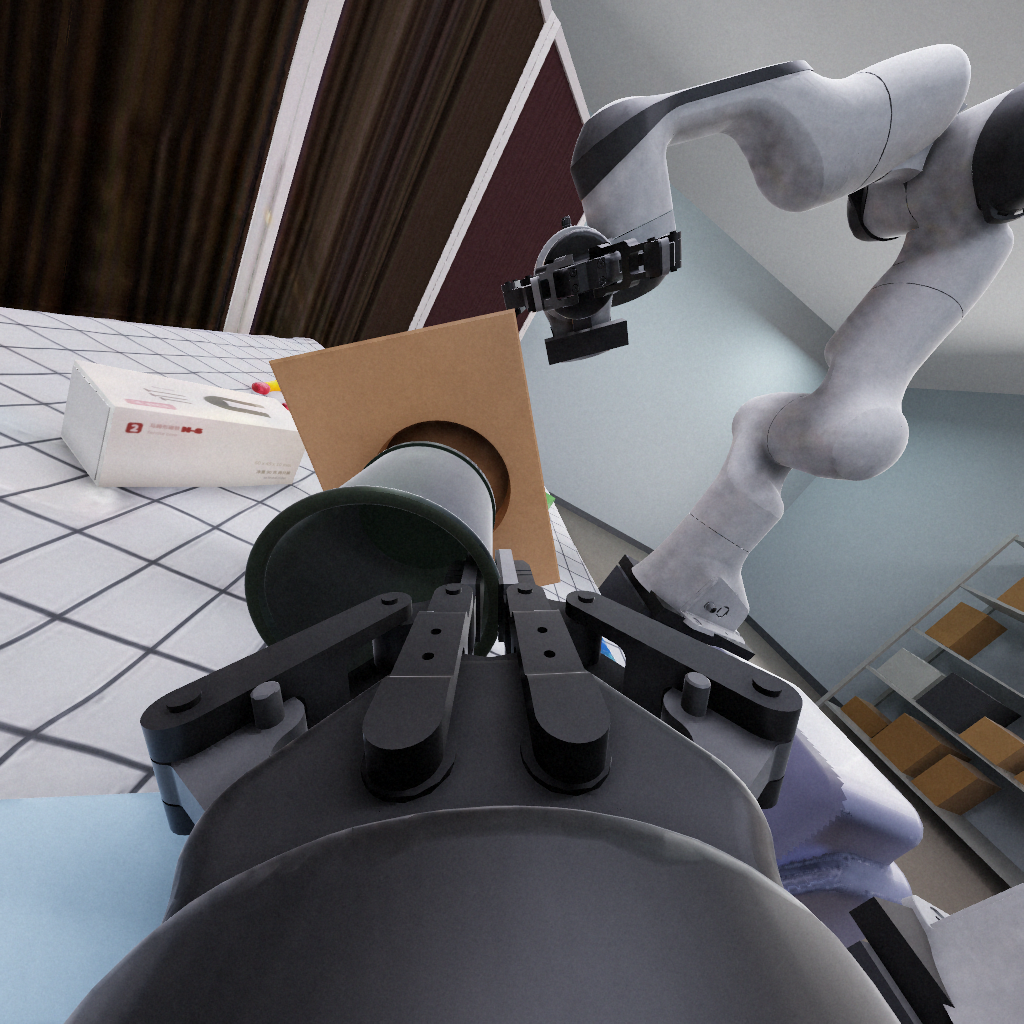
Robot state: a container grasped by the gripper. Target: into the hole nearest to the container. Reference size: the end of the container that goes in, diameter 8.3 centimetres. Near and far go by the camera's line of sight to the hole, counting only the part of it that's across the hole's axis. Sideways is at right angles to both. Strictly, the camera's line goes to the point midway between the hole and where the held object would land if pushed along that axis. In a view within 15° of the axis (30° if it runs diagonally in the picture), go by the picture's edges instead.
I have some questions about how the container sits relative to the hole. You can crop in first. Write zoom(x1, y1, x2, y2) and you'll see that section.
zoom(310, 350, 650, 690)
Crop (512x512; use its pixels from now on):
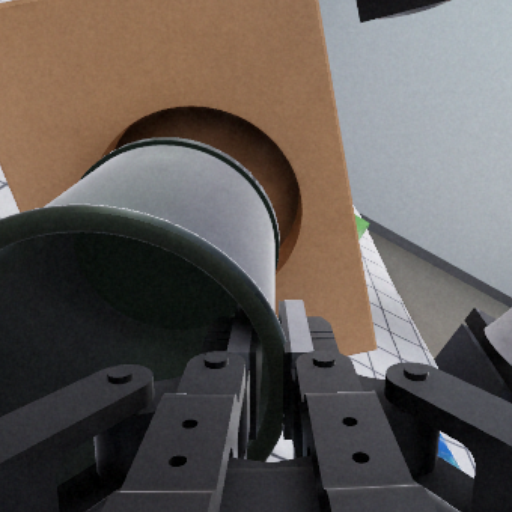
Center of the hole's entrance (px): (198, 212)
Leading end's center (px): (175, 241)
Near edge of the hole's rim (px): (234, 114)
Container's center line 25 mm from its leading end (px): (162, 267)
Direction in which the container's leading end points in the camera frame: [-0.05, -0.37, 0.93]
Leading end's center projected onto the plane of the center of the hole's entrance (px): (178, 232)
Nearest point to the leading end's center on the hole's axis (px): (195, 220)
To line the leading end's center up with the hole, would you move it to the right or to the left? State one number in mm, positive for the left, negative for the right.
-5
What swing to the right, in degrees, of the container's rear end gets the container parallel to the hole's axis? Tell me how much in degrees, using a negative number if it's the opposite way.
1
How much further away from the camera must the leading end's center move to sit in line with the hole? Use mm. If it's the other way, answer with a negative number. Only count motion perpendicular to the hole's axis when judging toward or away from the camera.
-11
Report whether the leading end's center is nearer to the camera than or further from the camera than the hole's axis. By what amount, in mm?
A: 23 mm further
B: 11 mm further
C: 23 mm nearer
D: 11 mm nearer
B
